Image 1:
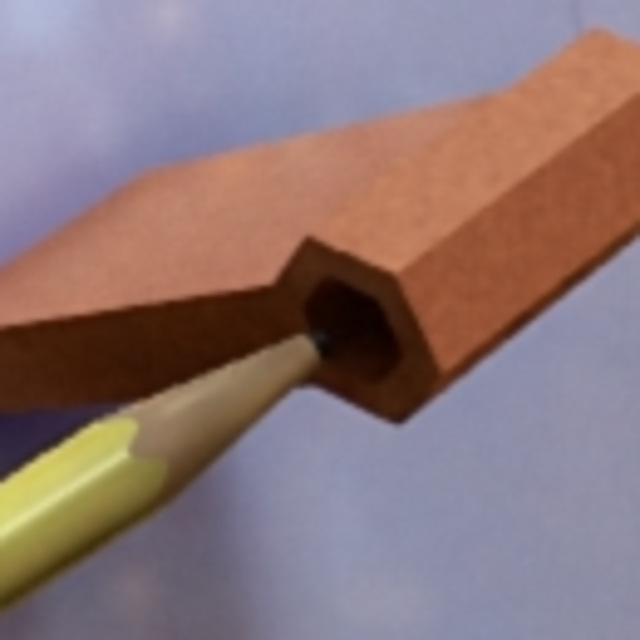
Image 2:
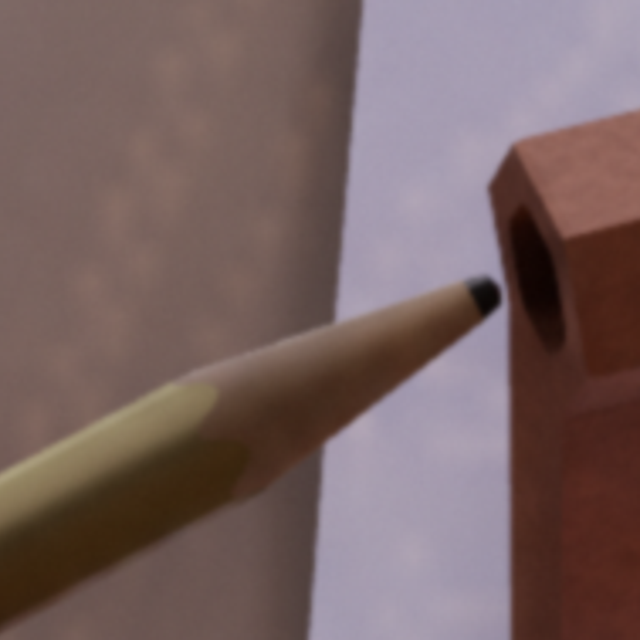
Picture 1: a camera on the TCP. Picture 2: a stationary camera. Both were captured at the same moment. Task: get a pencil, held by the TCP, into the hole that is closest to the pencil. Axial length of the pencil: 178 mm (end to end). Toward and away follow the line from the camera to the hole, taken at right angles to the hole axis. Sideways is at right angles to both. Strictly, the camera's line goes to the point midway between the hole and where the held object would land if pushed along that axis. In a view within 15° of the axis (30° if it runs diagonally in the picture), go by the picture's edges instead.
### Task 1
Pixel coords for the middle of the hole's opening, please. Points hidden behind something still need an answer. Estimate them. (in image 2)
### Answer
(537, 281)
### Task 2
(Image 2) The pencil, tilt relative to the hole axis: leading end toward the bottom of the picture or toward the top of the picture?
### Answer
up
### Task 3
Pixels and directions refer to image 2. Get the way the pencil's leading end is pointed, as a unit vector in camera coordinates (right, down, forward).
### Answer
[0.88, -0.47, 0.01]
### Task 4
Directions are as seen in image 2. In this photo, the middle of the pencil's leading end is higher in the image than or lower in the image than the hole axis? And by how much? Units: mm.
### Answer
higher, 0.2 mm
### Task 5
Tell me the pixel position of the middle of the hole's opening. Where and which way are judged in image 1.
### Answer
(351, 331)
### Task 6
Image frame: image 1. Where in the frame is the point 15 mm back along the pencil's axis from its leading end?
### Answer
(150, 452)
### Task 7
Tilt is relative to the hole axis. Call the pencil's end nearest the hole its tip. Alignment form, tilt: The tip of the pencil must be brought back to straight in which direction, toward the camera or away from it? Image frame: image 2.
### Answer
The tip must be brought back 11° away from the camera.
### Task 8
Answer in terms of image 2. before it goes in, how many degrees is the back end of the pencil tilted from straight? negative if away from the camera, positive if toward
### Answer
-11°
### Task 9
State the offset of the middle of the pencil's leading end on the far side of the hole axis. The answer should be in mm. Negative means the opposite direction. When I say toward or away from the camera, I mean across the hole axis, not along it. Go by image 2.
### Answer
0.6
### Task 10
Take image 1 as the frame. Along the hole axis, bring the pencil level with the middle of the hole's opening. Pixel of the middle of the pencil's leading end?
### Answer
(345, 324)
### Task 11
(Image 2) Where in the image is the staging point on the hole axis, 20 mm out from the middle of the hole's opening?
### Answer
(171, 374)
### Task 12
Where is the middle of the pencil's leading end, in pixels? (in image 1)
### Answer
(328, 337)
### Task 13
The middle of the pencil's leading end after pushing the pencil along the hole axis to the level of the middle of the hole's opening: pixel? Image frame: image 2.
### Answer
(533, 277)
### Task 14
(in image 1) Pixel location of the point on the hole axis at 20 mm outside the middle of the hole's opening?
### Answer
(156, 478)
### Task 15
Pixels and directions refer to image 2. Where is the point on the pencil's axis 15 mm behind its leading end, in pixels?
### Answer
(245, 423)
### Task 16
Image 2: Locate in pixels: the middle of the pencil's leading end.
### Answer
(500, 285)
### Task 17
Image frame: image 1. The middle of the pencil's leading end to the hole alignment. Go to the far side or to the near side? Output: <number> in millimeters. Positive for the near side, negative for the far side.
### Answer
0.0
